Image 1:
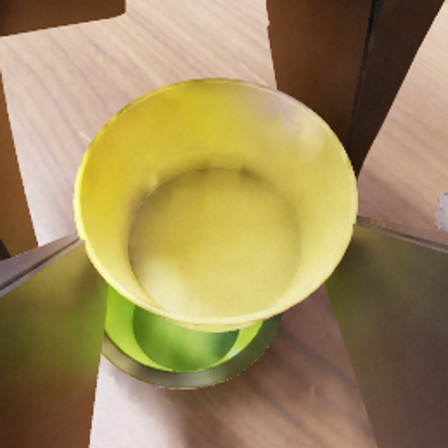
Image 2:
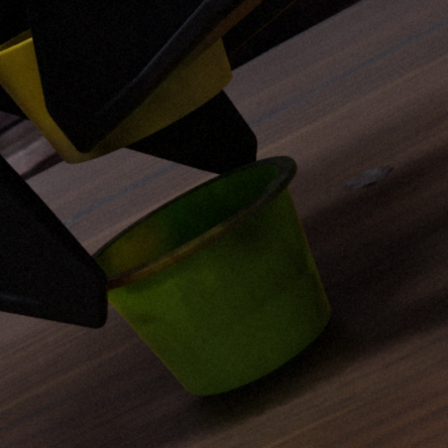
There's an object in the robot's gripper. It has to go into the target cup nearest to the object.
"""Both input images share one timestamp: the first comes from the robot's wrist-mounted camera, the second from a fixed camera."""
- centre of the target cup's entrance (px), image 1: (181, 286)
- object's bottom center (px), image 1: (214, 242)
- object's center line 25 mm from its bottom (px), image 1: (215, 191)
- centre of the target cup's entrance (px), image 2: (183, 218)
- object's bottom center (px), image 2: (149, 117)
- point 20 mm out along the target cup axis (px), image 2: (138, 140)
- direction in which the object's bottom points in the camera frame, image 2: [0.43, 0.84, 0.34]
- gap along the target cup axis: 22.3 mm
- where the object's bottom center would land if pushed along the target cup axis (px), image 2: (197, 202)
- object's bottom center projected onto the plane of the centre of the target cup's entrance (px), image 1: (213, 277)

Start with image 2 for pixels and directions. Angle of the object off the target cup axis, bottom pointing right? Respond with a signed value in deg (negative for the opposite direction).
-1

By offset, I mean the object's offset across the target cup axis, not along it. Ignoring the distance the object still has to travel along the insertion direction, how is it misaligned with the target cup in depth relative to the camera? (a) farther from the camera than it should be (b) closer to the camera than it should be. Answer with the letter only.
a

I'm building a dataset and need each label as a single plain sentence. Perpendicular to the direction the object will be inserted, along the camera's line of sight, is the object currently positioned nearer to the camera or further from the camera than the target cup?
It is positioned further from the camera.

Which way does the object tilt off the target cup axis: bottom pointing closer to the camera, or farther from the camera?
farther

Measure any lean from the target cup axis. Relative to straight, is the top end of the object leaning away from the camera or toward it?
It leans 3 degrees toward the camera.

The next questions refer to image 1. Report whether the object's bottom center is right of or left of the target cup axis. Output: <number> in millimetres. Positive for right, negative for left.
8.6

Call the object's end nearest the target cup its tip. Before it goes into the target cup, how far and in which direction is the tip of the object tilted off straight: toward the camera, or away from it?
3° away from the camera
